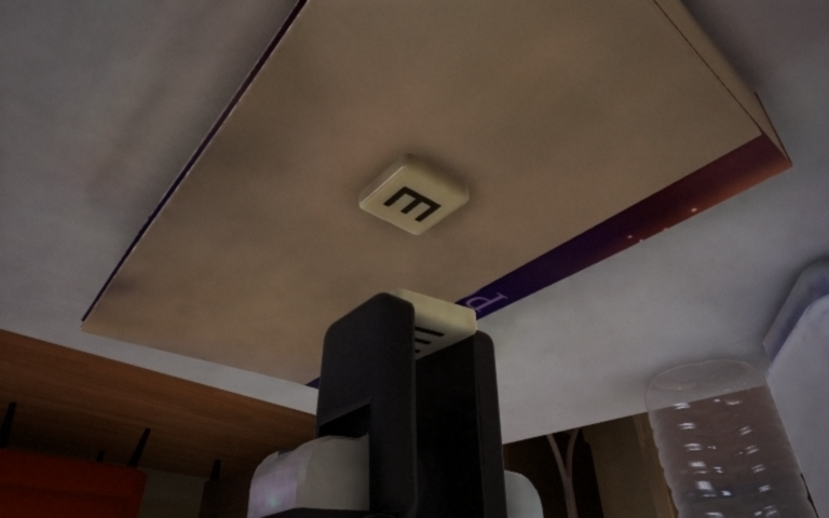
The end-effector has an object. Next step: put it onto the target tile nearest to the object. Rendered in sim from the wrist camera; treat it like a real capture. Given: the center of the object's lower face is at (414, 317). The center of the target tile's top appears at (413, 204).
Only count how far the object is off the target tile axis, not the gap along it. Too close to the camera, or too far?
Too far.

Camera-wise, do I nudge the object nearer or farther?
nearer

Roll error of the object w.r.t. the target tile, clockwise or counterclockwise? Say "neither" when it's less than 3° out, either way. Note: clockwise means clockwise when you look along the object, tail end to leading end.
counterclockwise

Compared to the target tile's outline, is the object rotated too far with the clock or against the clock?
against

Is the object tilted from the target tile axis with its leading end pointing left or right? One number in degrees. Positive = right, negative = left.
+1

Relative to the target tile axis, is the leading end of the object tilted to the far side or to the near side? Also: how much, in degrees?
0°

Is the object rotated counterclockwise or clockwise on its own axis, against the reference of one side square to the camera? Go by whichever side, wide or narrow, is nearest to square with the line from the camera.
clockwise

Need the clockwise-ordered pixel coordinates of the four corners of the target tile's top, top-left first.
(355, 208), (407, 163), (472, 200), (418, 238)

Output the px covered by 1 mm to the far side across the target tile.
2.7

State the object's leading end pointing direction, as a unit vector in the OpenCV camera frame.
[0.00, -0.84, 0.55]

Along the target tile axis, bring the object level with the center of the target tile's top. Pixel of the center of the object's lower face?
(412, 213)

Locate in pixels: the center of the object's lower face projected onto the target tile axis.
(415, 310)
